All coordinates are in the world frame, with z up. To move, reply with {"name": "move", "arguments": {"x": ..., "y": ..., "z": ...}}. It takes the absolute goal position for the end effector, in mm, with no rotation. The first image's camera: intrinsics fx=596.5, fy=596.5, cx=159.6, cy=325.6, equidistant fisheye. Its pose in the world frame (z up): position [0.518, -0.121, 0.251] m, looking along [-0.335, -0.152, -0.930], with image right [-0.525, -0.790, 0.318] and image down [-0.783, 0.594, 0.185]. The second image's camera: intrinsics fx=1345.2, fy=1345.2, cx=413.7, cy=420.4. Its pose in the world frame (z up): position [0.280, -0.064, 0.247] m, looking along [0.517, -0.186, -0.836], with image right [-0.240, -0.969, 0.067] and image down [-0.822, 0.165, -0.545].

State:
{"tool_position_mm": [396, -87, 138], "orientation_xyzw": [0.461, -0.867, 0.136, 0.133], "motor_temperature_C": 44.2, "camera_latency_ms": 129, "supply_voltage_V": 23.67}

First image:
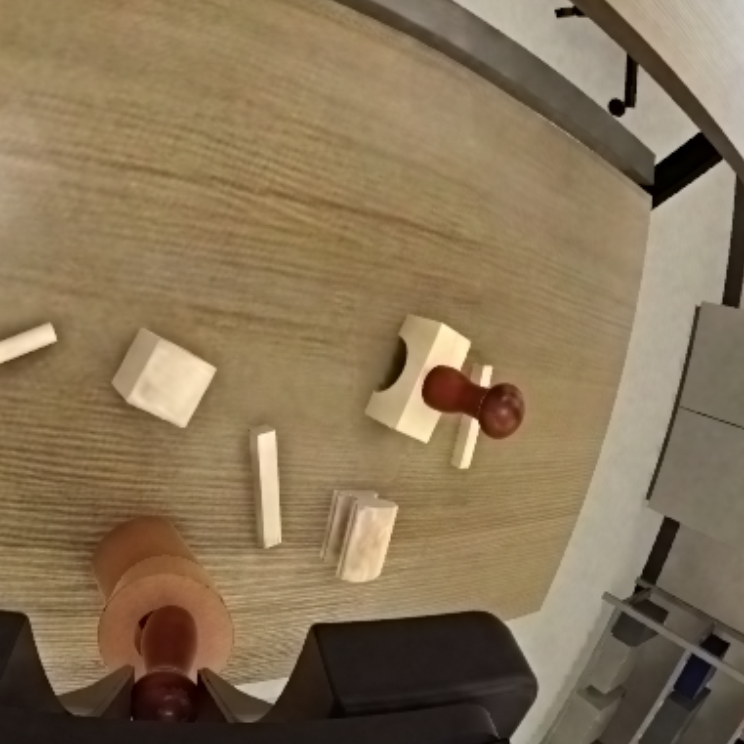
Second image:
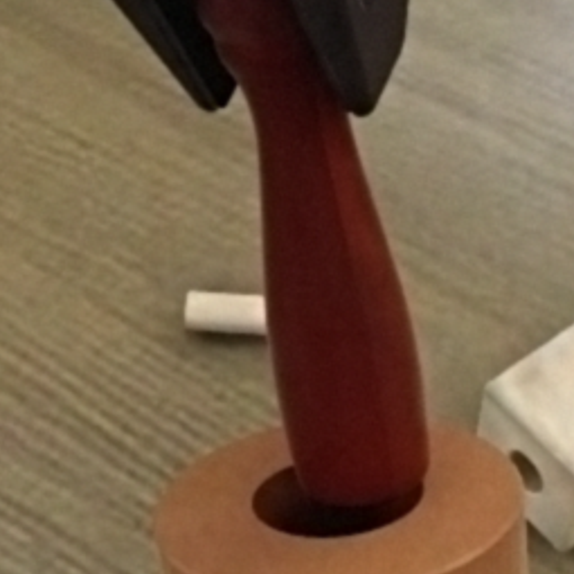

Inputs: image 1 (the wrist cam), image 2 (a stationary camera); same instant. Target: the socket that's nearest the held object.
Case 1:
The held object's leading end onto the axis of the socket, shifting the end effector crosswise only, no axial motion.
{"name": "move", "arguments": {"x": 394, "y": -83, "z": 139}}
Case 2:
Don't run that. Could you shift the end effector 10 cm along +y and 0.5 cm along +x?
{"name": "move", "arguments": {"x": 401, "y": 13, "z": 138}}
